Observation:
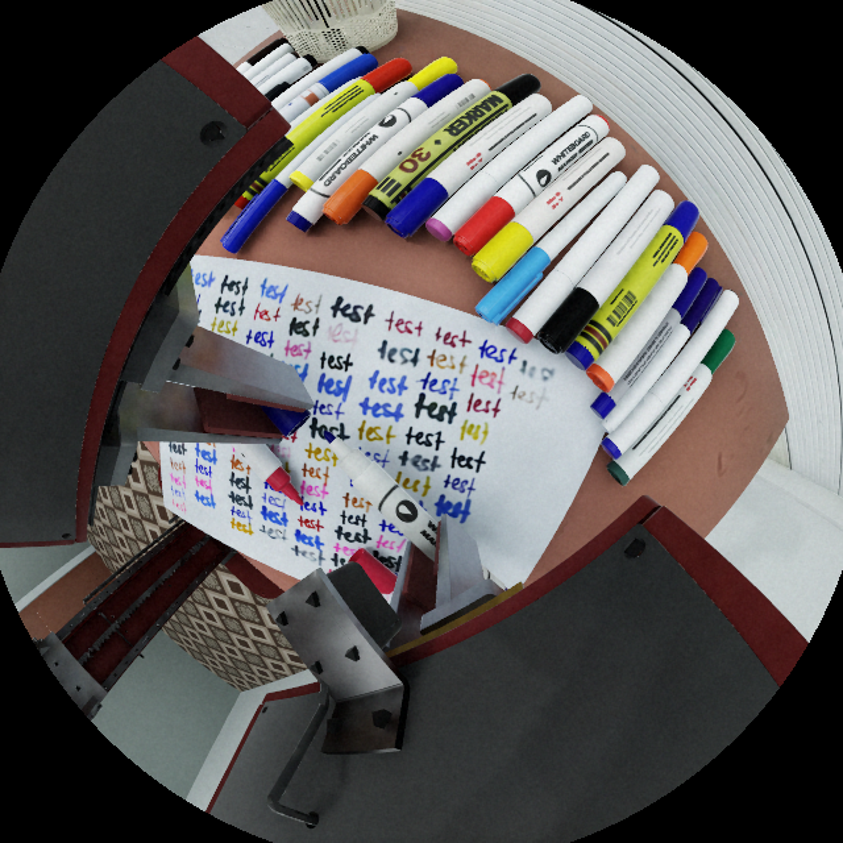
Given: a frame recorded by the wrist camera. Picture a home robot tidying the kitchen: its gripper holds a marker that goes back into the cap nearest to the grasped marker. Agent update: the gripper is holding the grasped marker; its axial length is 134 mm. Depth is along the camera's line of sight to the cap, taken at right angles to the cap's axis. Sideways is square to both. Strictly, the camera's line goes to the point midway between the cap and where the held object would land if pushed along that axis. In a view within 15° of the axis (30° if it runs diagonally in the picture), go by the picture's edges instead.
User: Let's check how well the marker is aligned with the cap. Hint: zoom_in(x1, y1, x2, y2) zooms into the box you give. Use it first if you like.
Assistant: zoom_in(240, 350, 380, 490)
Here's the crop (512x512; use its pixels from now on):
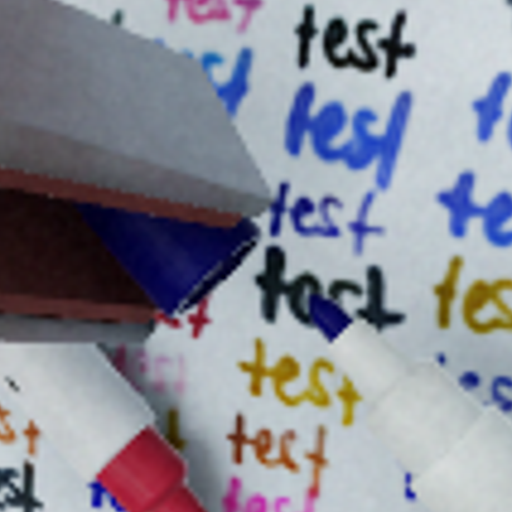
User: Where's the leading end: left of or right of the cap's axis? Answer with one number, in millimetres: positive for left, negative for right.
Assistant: -7
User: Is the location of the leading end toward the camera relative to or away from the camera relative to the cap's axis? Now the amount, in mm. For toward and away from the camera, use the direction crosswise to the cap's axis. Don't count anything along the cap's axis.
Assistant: Unclear from this view: somewhere between 3 mm away and 25 mm away. I'd look again from closer, or from another side.
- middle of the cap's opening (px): (217, 277)
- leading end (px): (308, 294)
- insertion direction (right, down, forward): [-0.67, -0.73, -0.14]
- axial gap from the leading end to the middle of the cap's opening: 9 mm
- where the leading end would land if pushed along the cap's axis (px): (262, 243)
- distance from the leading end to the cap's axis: 9 mm
